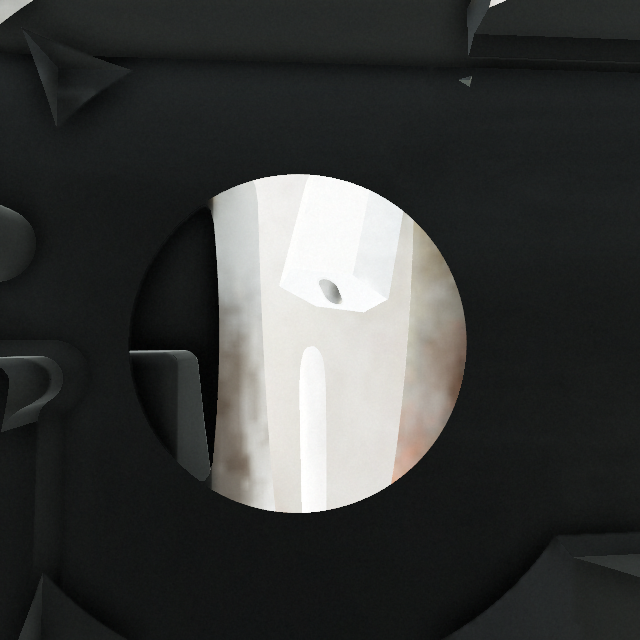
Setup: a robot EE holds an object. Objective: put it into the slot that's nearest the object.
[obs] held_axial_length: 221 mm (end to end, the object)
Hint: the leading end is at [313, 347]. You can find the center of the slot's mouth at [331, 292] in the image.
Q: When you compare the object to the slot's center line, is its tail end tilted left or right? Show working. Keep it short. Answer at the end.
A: Leading end at [313, 347]
30 mm back along its center line: [314, 446]
If it were straight, that would be at [291, 443]
The difference has a component of 22.4 px right
At about 3.35 px/mm, that's 22.4 / 3.35 = 6.7 mm
Its tail end leans asin(6.7 / 30) = 13° that way, so its leading end points left
Answer: right
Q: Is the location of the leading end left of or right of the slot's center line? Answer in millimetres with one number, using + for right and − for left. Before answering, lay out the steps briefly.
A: Leading end at [313, 347], slot at [331, 292]
Gap along the axis ≈ 19.4 mm
Pushed straight in, it lands at [325, 291]
Its miss has a component of 6.0 px left
Scale that way ≈ 2.97 px/mm
Offset = 6.0 / 2.97 = 2.0 mm
Answer: -2.0
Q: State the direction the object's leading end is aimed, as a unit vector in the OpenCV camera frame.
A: [-0.02, -0.96, 0.27]
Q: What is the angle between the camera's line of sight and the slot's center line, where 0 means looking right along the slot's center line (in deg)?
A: 70
